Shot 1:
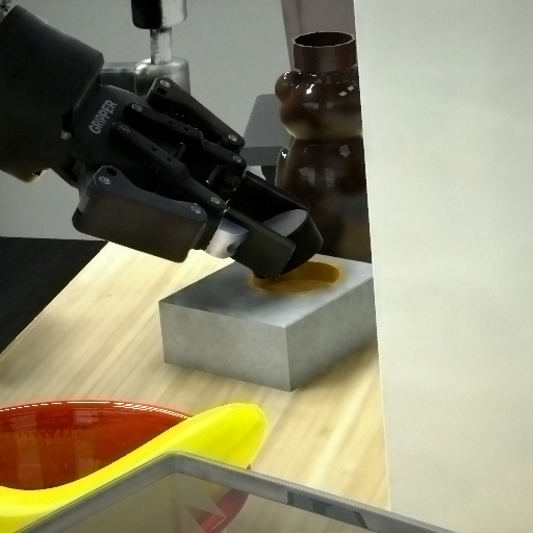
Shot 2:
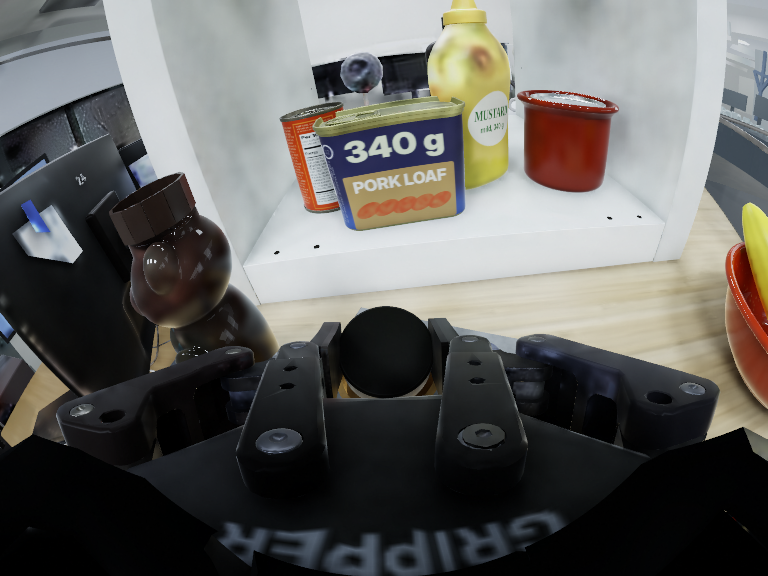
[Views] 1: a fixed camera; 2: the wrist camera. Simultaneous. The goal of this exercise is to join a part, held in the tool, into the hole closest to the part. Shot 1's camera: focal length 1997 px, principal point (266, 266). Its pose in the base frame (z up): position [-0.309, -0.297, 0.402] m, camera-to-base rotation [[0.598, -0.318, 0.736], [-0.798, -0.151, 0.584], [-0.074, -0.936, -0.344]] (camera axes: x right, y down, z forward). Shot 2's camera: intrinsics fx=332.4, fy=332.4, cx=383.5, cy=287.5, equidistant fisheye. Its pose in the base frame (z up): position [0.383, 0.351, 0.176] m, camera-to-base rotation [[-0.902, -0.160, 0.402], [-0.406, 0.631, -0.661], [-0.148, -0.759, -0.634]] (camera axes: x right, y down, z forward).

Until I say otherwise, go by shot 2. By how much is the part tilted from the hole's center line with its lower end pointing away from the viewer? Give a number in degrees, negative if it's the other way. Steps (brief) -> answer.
Lower end at (386, 361)
10 mm back along its center line: (386, 354)
If it were straight, that would be at (383, 346)
The difference has a component of 7.1 px toward the viewer
At about 1.87 px/mm, that's 7.1 / 1.87 = 3.8 mm
Its tail end leans asin(3.8 / 10) = 22° that way, so its lower end points away from the viewer
Final answer: 22
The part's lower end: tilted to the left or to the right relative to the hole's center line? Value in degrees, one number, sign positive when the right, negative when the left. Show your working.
Lower end at (386, 361)
10 mm back along its center line: (386, 354)
If it were straight, that would be at (383, 346)
The difference has a component of 1.1 px to the right
At about 2.45 px/mm, that's 1.1 / 2.45 = 0.4 mm
Its tail end leans asin(0.4 / 10) = 2° that way, so its lower end points to the left
Final answer: -2
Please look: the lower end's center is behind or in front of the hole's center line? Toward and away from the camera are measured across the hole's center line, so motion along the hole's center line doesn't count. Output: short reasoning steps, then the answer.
Shot 2: lower end at (386, 361), hole at (388, 369)
Shot 1: lower end at (288, 257), hole at (296, 276)
Let g be the gap along the axis, d the offset away from shot 2's camera, and s the offset to the right in shot 2
s ≈ 0.2 mm
In shot 2 it looks 3.8 mm out along the axis: 0.6 g + 0.8 d = 3.8
In shot 1 it looks 9.8 mm out along the axis: 0.94 g - 0.02 d - 0.35 s = 9.8
Solving: g = 10.4 mm, d = -3.1 mm
Final answer: In front
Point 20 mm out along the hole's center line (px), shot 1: (293, 239)
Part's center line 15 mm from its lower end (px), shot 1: (275, 232)
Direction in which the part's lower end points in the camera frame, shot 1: [0.45, 0.83, 0.33]
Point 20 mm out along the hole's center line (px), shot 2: (381, 342)
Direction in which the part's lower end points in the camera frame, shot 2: [0.03, 0.48, 0.88]
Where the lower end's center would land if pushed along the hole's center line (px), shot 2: (389, 374)
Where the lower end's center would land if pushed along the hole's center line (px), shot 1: (290, 277)
